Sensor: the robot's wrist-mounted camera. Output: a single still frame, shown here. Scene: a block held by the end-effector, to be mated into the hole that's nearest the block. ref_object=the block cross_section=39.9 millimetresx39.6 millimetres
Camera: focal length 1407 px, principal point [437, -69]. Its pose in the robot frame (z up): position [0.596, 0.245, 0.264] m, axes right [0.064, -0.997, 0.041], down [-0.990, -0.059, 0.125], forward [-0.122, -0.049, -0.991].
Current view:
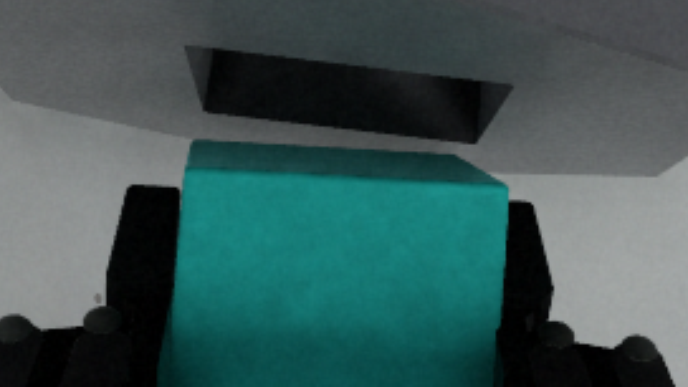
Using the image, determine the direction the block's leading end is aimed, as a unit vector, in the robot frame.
[0.98, -0.01, -0.19]
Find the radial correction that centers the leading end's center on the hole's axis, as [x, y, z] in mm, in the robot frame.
[0.0, -0.1, 0.0]
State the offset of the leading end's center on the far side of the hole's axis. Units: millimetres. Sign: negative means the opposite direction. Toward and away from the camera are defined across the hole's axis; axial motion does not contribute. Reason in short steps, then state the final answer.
Leading end at [337, 159], hole at [344, 99]
Gap along the axis ≈ 8.2 mm
Pushed straight in, it lands at [344, 99]
Its miss has a component of 0.0 px towards the camera
Scale that way ≈ 1.56 px/mm
Offset = 0.0 / 1.56 = 0.0 mm
Answer: 0.0
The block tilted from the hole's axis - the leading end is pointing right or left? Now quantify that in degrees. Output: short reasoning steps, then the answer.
Leading end at [337, 159]
20 mm back along its center line: [325, 309]
If it were straight, that would be at [318, 311]
The difference has a component of 7.6 px right
At about 7.57 px/mm, that's 7.6 / 7.57 = 1.0 mm
Its rear end leans asin(1.0 / 20) = 3° that way, so its leading end points left
Answer: 3° left
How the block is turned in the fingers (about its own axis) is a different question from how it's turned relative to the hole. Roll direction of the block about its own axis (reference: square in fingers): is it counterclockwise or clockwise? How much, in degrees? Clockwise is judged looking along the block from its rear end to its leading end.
2° clockwise
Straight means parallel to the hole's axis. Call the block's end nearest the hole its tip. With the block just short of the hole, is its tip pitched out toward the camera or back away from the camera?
Out toward the camera
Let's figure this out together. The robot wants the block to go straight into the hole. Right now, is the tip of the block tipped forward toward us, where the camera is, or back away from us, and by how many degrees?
Forward toward us, 15 degrees.
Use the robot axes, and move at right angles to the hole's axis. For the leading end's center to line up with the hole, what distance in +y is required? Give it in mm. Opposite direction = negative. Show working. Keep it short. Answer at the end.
Move right ≈ 0.1 mm, along [-0.06, -1.00, 0.01]
Move away from the camera ≈ 0.0 mm, along [-0.44, 0.02, -0.90]
y: 0.1 × -1.0 + 0.0 × 0.02 = -0.1 mm
Answer: -0.1
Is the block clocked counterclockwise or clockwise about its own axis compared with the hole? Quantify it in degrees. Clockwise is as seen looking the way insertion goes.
5° clockwise
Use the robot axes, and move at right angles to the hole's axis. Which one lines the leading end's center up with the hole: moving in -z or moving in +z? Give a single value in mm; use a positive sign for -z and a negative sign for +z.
0.0
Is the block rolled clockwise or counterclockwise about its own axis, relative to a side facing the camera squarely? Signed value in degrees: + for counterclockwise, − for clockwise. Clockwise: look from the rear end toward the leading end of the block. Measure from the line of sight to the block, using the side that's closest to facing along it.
-5
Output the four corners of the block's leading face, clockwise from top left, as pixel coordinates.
[190, 138], [457, 153], [511, 184], [184, 166]
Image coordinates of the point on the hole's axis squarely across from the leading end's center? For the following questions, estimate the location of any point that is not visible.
[337, 159]
